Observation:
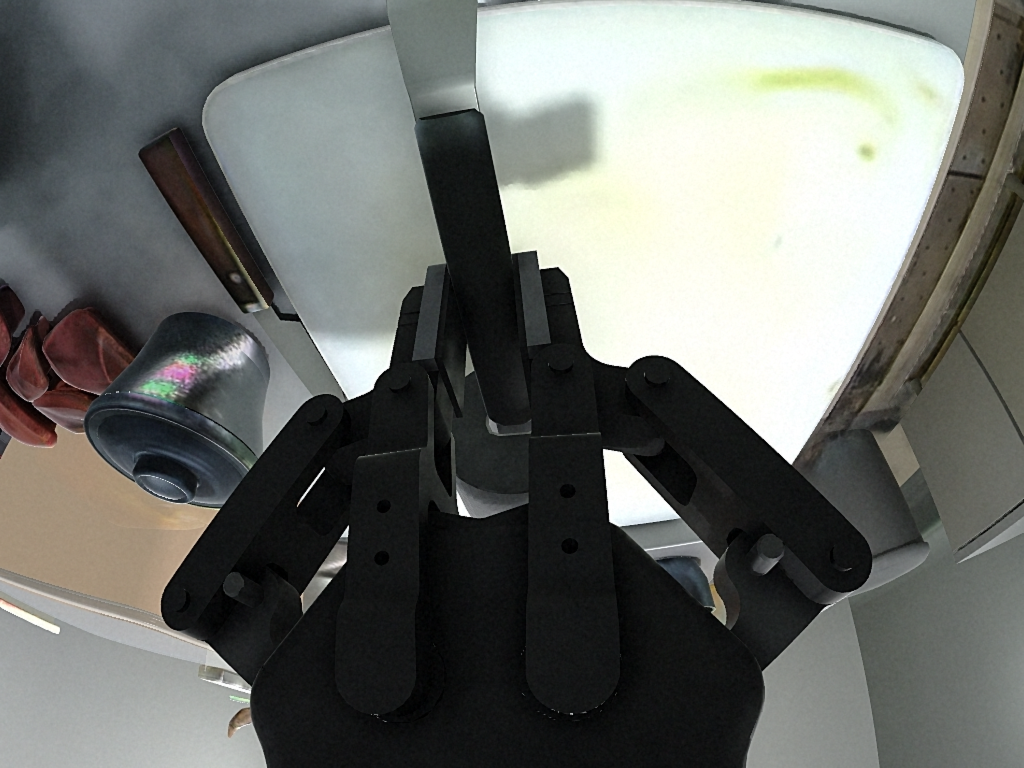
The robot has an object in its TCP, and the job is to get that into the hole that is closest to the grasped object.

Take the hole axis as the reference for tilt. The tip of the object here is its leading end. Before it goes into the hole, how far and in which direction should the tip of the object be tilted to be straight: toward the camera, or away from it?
4° away from the camera
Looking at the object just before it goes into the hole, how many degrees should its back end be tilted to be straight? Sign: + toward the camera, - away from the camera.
+4°
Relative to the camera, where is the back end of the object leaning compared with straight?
Away from the camera
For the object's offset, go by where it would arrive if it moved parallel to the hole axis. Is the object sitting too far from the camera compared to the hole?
No
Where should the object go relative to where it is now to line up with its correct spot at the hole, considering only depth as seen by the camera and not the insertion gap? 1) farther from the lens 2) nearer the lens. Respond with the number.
1
